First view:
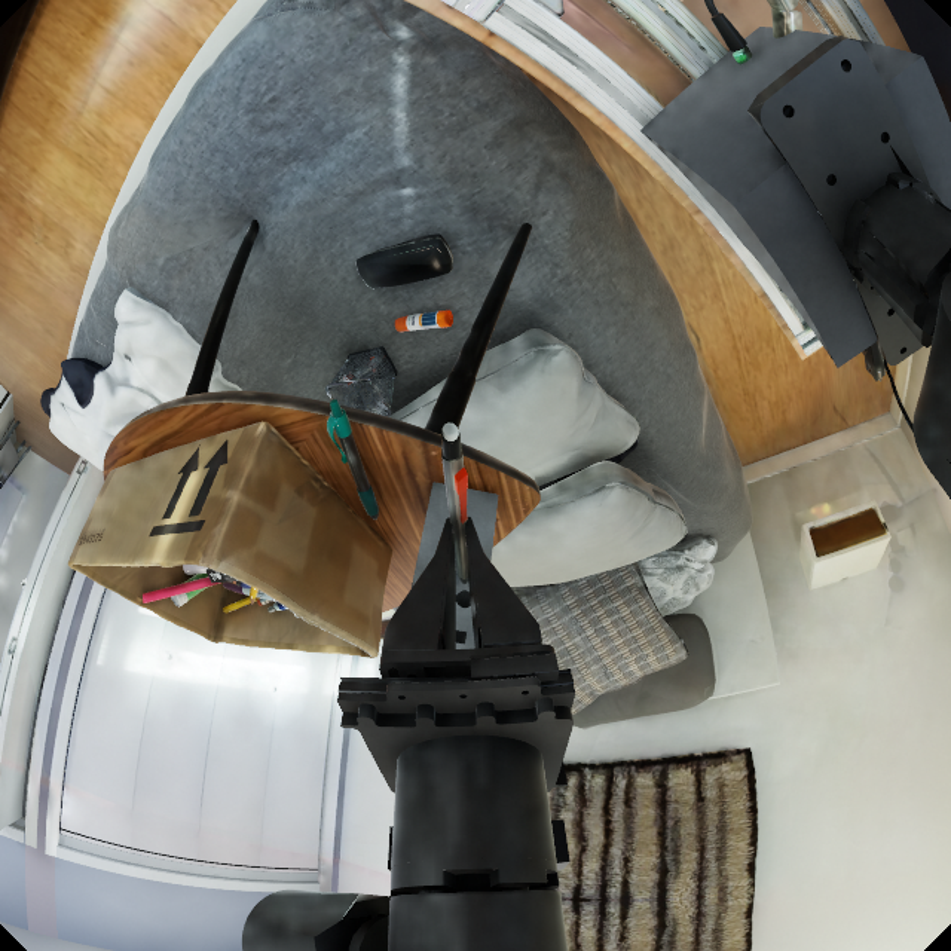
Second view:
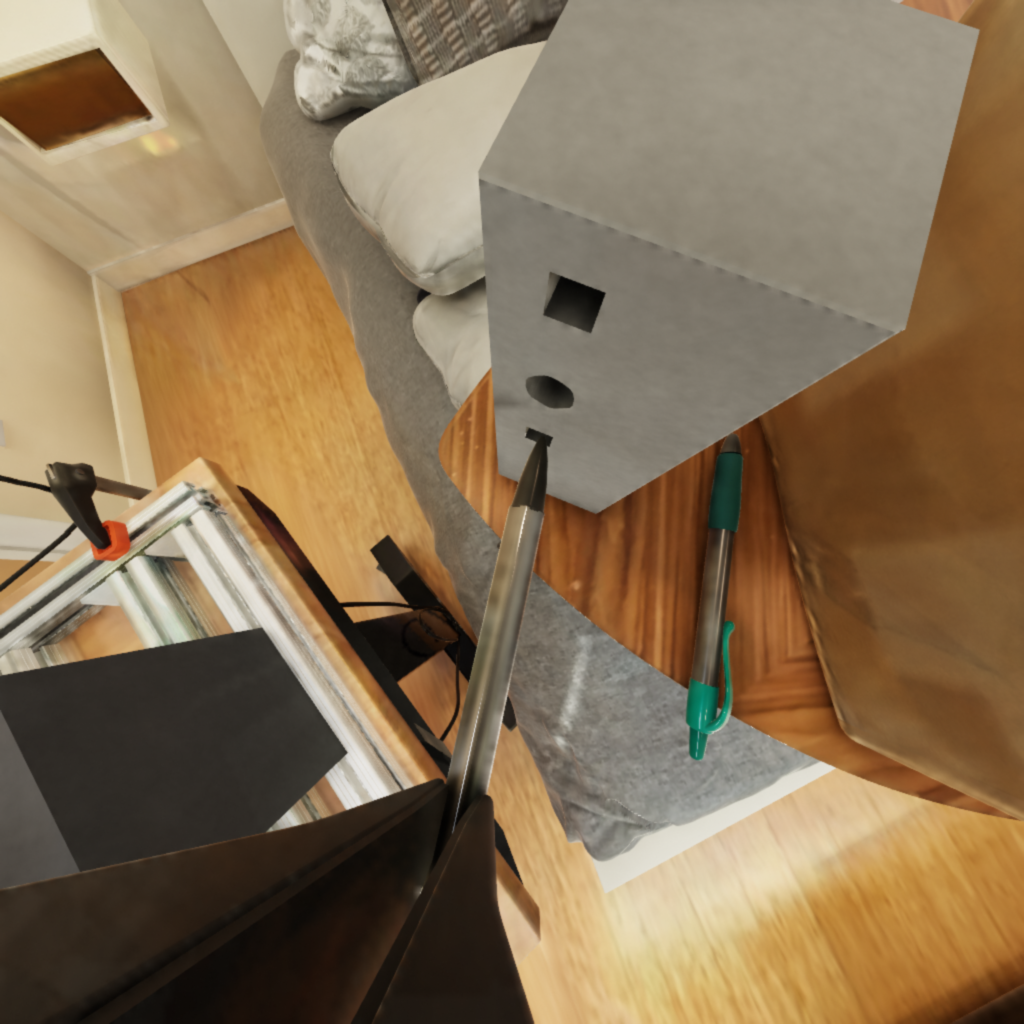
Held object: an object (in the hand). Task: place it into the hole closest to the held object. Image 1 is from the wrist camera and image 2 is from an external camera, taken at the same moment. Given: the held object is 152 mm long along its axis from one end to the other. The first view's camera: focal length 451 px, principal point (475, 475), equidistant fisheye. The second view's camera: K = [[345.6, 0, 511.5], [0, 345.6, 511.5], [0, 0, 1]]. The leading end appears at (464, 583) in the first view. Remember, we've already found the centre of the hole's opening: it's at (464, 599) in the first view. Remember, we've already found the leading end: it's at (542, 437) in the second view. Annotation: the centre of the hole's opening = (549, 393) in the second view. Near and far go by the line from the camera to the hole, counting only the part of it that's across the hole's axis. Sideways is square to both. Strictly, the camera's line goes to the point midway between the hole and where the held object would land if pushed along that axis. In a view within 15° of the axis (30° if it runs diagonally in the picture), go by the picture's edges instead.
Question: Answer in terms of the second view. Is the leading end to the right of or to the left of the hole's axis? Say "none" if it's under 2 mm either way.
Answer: right
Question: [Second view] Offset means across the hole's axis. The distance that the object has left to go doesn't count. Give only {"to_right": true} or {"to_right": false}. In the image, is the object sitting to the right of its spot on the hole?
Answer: {"to_right": true}
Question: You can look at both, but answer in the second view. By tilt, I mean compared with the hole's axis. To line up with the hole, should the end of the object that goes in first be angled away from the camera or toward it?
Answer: toward
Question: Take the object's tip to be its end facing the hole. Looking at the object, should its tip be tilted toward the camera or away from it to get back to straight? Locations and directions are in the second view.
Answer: toward
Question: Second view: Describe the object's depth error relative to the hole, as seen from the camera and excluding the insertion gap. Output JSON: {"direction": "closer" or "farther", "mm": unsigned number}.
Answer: {"direction": "farther", "mm": 8}
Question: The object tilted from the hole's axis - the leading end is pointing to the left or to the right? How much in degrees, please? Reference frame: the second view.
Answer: left, 10°
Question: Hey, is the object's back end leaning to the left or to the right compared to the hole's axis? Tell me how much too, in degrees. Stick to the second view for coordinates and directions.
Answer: right, 10°
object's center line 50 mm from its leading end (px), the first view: (461, 551)
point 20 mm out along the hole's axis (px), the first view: (469, 588)
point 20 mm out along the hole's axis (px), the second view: (514, 474)
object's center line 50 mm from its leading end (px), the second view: (495, 652)
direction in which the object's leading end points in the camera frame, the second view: [0.22, -0.95, 0.21]
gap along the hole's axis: 7 mm
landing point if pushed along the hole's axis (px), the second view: (553, 413)
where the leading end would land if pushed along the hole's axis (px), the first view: (463, 586)
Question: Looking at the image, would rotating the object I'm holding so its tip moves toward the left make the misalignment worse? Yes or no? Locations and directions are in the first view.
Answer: No
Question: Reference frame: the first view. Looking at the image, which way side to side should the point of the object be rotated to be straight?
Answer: Left
